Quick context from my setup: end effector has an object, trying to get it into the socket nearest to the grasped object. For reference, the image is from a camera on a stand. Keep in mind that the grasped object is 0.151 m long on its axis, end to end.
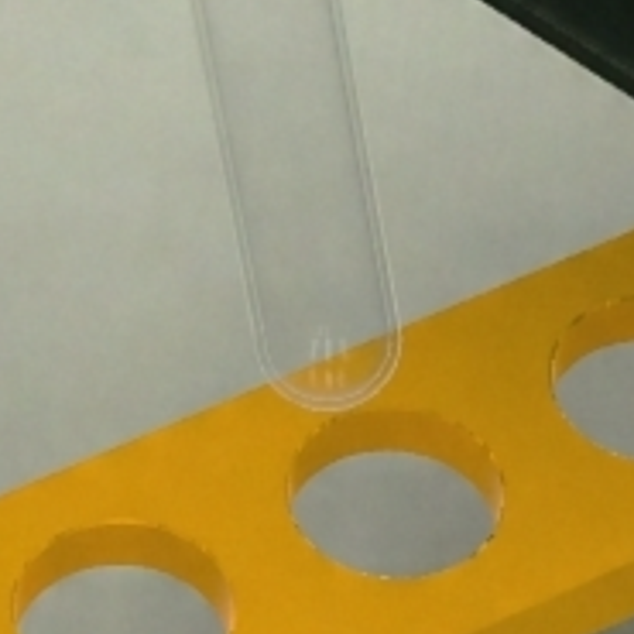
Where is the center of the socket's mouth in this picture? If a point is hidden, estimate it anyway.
[395, 490]

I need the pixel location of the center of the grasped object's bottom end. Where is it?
[338, 394]

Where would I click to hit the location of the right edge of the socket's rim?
[503, 500]

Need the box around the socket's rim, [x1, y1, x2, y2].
[287, 407, 501, 575]

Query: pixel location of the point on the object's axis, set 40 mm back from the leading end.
[280, 79]

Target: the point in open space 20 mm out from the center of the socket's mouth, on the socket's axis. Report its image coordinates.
[407, 366]

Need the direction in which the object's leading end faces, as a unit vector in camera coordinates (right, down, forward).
[0.11, 0.79, 0.60]

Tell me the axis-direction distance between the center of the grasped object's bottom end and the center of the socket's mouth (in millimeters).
9.8 mm

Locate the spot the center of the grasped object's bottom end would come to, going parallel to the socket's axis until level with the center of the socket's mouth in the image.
[333, 455]

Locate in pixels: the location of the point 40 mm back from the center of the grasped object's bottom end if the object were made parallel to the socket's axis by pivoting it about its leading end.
[360, 134]

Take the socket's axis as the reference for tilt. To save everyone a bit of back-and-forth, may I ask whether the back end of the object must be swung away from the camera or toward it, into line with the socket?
Toward

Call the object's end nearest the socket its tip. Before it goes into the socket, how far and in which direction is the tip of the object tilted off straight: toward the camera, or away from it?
12° toward the camera

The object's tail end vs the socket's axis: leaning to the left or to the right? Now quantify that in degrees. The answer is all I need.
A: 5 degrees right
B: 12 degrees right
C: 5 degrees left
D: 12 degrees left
D

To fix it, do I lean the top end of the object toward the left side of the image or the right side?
Right side

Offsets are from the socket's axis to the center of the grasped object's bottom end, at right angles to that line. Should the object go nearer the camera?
Yes

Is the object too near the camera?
No

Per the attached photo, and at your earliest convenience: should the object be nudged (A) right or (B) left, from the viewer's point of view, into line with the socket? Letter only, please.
A

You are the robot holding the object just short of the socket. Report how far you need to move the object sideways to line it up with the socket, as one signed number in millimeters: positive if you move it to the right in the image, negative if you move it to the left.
+6.7 mm
